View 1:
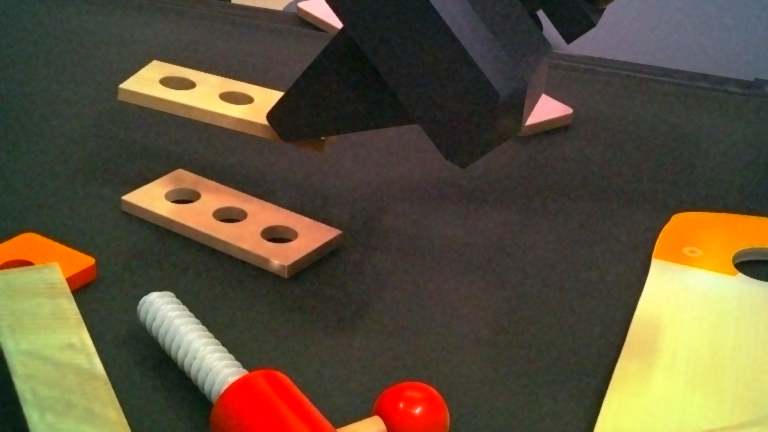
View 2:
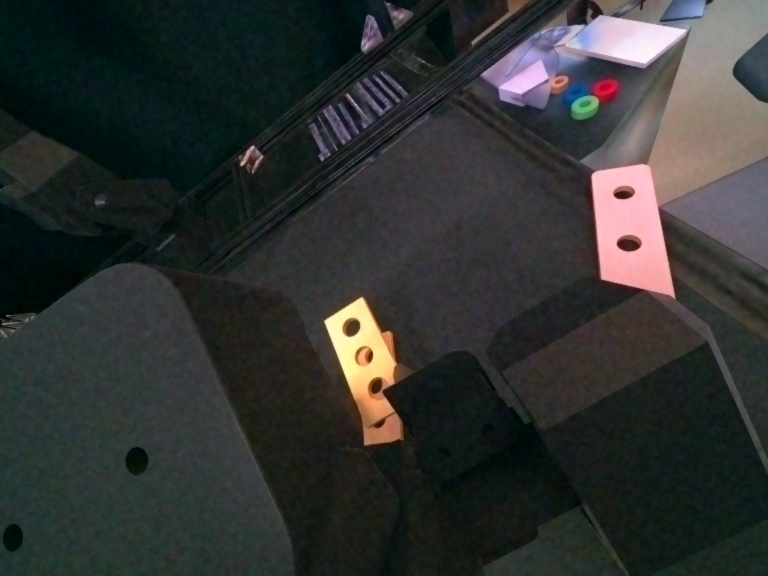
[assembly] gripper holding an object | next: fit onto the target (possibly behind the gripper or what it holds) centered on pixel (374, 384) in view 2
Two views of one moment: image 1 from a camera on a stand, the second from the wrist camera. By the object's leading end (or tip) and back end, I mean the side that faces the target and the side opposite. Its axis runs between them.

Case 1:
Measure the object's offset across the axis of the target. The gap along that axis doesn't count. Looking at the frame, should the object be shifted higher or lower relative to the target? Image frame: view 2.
Lower
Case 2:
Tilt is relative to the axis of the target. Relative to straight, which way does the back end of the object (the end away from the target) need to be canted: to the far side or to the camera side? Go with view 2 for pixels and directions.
Far side
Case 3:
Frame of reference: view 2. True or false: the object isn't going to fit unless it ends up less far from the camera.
False
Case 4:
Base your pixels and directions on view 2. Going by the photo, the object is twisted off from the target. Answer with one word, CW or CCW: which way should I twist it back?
CW
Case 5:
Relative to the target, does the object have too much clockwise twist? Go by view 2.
No.
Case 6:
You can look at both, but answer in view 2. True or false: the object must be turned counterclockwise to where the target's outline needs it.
False
